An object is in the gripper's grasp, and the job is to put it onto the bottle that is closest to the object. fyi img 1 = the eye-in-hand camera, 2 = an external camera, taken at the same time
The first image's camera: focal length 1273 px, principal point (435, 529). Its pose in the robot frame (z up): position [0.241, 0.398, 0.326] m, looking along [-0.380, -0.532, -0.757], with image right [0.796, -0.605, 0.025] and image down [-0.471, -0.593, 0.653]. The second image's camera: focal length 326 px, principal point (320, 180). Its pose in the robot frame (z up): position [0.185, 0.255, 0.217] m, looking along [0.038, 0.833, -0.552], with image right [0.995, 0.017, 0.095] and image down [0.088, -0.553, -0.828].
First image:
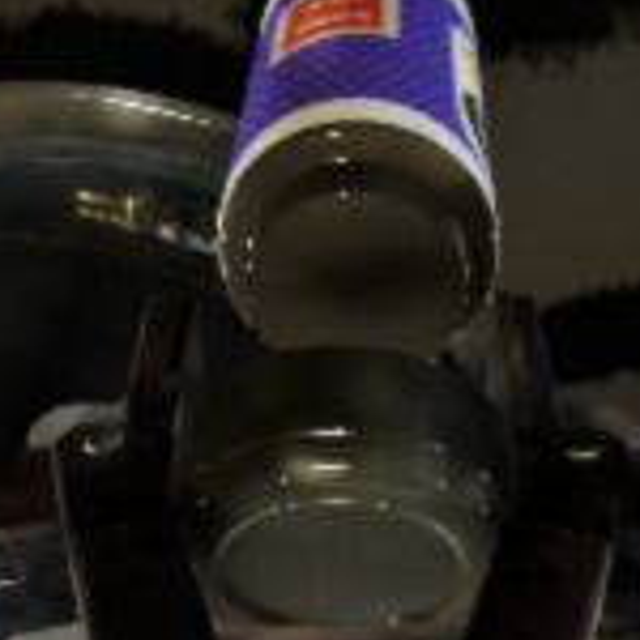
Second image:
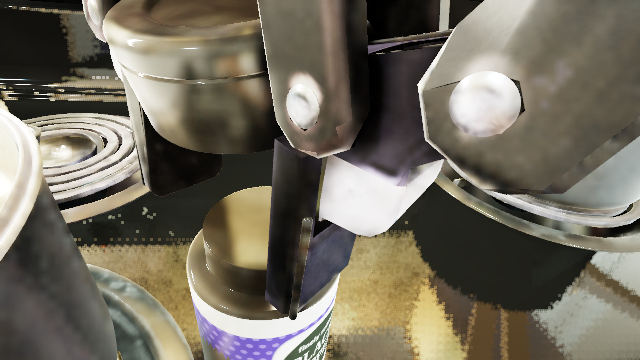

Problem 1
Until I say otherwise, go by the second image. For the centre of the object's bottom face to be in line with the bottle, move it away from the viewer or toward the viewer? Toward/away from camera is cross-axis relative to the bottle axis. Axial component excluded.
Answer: Away
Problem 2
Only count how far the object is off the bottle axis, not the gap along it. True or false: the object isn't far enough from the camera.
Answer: True
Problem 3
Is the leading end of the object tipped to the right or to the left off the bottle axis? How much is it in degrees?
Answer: 11.4° right
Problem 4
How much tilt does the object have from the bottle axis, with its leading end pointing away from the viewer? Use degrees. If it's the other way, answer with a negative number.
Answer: 10.1
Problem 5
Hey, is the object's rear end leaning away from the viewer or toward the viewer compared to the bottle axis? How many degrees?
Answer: 10.1° toward
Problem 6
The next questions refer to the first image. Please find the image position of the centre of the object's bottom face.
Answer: (345, 456)
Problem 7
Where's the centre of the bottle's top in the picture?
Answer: (357, 294)
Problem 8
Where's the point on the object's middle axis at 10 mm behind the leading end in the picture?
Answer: (343, 519)
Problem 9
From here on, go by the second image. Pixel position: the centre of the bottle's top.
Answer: (267, 220)
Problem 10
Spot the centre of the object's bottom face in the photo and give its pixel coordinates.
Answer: (258, 87)
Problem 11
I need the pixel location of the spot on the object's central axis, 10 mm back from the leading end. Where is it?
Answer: (247, 39)
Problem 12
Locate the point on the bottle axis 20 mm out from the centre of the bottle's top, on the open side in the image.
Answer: (267, 158)
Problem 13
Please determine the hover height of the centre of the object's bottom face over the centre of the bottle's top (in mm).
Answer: 37.7
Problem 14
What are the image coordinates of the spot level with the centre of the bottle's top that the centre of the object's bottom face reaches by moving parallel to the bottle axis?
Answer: (259, 222)
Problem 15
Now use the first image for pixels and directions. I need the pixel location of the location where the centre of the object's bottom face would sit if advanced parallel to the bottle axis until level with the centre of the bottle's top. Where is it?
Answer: (352, 305)
